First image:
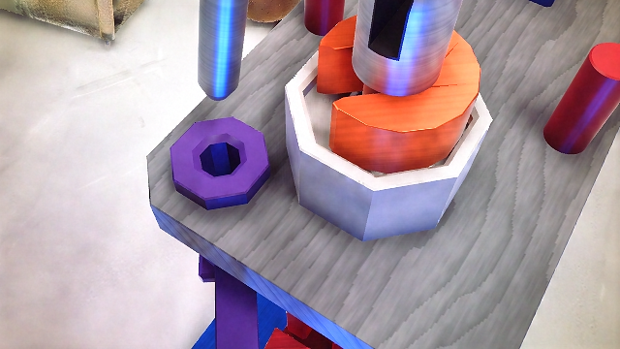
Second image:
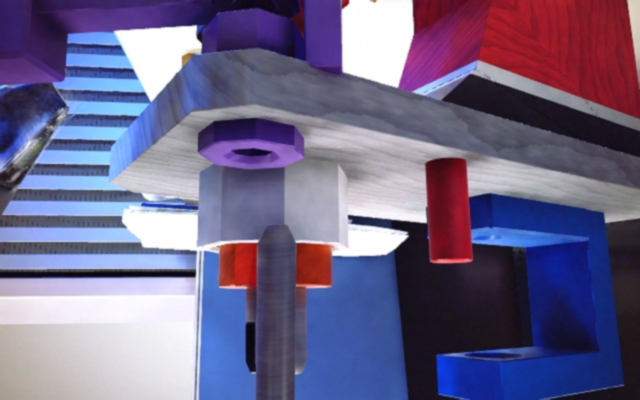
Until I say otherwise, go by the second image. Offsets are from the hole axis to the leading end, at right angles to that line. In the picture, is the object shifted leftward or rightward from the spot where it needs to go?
It's shifted rightward.
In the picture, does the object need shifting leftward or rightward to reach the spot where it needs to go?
It needs shifting leftward.
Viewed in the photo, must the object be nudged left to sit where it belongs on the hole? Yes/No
Yes
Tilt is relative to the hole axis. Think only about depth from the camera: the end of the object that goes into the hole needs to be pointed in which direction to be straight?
Away from the camera
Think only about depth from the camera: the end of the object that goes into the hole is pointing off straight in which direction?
Toward the camera
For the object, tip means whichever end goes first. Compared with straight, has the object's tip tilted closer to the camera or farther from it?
Closer to the camera.
